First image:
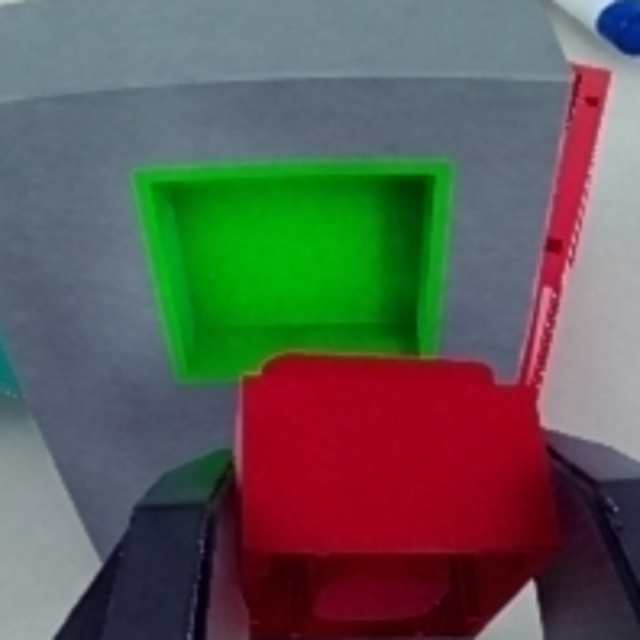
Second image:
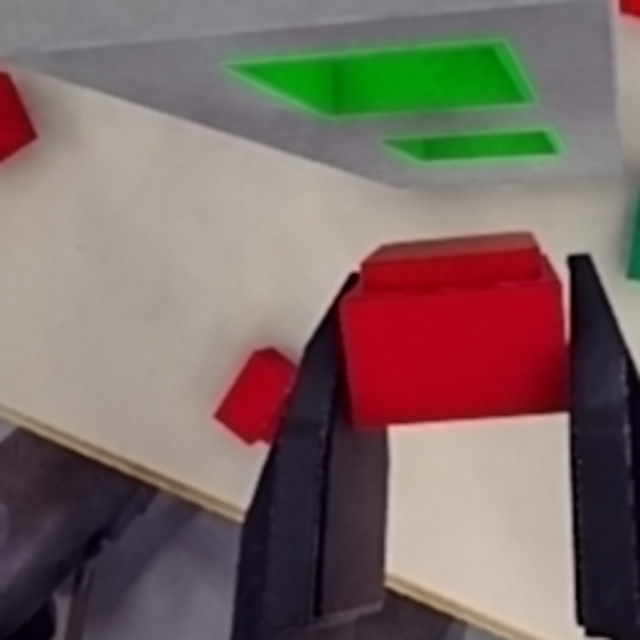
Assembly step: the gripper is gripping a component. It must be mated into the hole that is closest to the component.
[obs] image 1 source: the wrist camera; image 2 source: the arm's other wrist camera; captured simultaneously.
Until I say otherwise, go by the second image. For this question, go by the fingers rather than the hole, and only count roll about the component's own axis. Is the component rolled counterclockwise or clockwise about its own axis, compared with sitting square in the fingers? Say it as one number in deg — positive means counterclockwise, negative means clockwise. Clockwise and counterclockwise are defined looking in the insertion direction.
-10
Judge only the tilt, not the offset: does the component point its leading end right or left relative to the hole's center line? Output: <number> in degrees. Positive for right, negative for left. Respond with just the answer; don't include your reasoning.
-5
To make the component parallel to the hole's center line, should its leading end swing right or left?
right
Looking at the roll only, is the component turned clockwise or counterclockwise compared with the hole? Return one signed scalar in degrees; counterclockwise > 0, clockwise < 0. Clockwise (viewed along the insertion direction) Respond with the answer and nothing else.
-9
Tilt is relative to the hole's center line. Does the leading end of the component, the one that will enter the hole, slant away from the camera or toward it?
toward
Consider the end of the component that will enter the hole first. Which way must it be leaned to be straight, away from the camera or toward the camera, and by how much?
Away from the camera, 8°
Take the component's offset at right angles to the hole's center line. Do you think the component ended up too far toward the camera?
Yes
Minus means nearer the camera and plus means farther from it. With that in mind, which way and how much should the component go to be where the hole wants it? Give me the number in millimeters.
+2.8 mm
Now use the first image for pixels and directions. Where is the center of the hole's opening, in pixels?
(298, 282)
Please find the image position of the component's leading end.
(364, 417)
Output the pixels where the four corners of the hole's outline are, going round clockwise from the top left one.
(149, 182), (435, 174), (421, 368), (188, 373)
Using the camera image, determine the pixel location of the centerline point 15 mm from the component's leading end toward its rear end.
(373, 532)
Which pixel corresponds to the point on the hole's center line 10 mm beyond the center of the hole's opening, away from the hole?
(296, 332)
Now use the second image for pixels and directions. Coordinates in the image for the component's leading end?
(452, 244)
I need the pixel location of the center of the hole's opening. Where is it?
(397, 86)
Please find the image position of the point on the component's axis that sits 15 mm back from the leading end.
(461, 338)
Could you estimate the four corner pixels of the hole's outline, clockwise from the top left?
(237, 66), (491, 45), (526, 102), (332, 115)
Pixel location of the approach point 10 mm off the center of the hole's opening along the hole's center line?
(399, 149)
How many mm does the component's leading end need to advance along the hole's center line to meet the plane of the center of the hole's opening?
25.3 mm
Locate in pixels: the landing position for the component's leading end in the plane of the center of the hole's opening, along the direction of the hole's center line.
(449, 81)
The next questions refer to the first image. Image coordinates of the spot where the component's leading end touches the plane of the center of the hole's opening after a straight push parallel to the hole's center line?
(359, 277)
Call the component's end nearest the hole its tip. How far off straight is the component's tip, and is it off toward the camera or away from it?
9°, toward the camera
